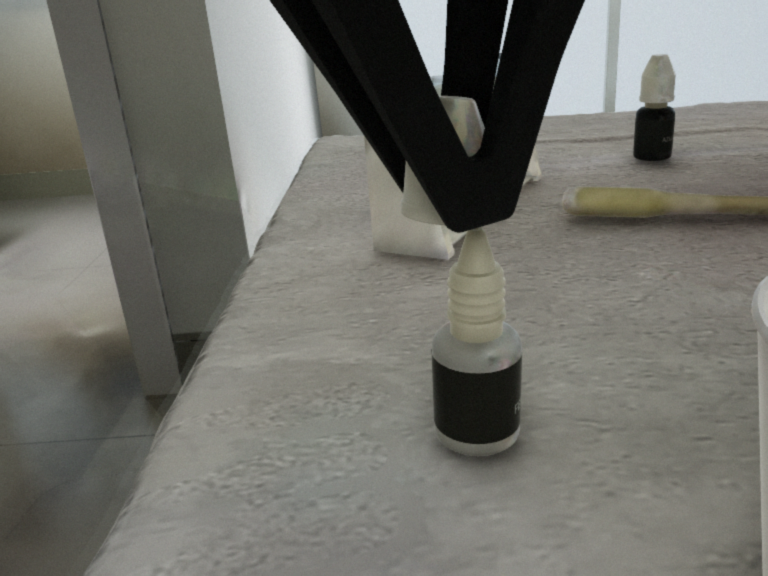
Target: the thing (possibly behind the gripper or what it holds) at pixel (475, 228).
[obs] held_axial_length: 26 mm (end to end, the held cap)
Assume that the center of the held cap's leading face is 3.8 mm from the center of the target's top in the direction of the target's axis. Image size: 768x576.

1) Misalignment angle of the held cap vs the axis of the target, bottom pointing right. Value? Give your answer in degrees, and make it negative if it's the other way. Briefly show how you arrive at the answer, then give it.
Bottom at (443,215)
20 mm back along its center line: (451,124)
If it were straight, that would be at (439,125)
The difference has a component of 12.1 px right
At about 4.68 px/mm, that's 12.1 / 4.68 = 2.6 mm
Its top leans asin(2.6 / 20) = 7° that way, so its bottom points left
Answer: -7

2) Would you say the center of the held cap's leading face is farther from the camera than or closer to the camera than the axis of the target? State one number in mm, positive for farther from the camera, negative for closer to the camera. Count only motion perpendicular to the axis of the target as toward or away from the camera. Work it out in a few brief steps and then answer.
Bottom at (443,215), target at (475,228)
Gap along the axis ≈ 3.8 mm
Pushed straight on, it lands at (443,231)
Its miss has a component of 1.2 px closer to the camera
Scale that way ≈ 1.44 px/mm
Offset = 1.2 / 1.44 = 0.8 mm
Answer: -0.8

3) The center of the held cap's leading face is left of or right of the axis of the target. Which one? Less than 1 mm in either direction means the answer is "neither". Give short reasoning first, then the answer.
Bottom at (443,215), target at (475,228)
Gap along the axis ≈ 3.8 mm
Pushed straight on, it lands at (443,231)
Its miss has a component of 32.2 px left
Scale that way ≈ 4.43 px/mm
Offset = 32.2 / 4.43 = 7.3 mm
Answer: left

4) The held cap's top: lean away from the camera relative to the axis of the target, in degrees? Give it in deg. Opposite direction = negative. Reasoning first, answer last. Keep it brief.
If it were straight, the held cap would be seen about 72° from end-on
It's seen about 77° from end-on
Its top leans 77 - 72 = 5° farther from the camera, so its bottom points closer to the camera
Answer: 5
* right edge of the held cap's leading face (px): (486,218)
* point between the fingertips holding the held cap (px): (461,216)
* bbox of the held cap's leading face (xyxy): [400, 205, 486, 226]
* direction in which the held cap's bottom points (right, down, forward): [-0.06, 0.94, 0.33]
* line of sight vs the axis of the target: 71°
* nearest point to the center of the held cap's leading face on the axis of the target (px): (475,212)
